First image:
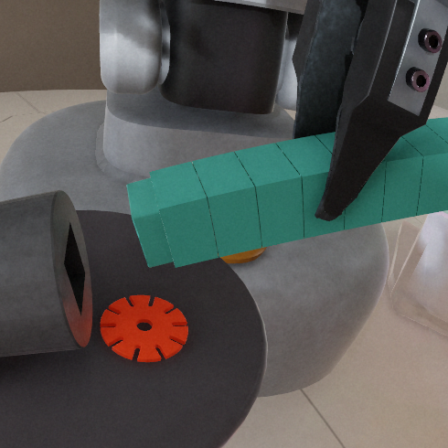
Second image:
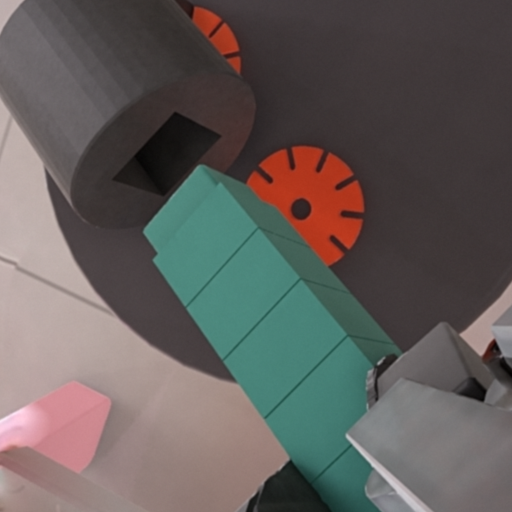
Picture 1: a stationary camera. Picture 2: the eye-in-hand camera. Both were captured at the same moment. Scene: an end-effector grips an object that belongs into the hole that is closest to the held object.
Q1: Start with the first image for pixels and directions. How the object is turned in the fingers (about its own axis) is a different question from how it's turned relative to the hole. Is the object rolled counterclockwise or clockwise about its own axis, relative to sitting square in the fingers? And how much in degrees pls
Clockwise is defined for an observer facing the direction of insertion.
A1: 7° counterclockwise
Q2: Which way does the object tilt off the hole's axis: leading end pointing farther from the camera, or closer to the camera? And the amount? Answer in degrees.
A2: 2° farther
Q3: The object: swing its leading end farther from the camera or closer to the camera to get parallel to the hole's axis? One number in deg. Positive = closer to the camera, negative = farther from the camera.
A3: 2
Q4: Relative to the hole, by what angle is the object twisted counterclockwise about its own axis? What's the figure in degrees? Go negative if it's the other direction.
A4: 2
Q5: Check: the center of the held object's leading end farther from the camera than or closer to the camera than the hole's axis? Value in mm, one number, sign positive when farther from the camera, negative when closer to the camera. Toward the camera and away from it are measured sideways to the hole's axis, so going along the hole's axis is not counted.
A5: -5.3
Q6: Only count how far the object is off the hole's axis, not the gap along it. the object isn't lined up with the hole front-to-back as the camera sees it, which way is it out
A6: forward, toward the camera
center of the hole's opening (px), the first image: [75, 268]
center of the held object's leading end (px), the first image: [137, 225]
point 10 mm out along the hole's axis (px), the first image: [107, 264]
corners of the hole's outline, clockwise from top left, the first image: [70, 221], [85, 272], [81, 317], [63, 263]
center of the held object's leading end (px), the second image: [197, 207]
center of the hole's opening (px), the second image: [169, 156]
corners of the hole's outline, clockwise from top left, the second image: [175, 111], [222, 135], [163, 196], [111, 179]
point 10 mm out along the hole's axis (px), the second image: [192, 186]
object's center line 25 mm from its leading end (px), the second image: [264, 293]
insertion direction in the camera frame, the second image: [-0.56, -0.72, 0.40]
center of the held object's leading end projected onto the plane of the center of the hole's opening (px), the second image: [145, 139]
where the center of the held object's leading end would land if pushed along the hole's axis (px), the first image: [67, 235]
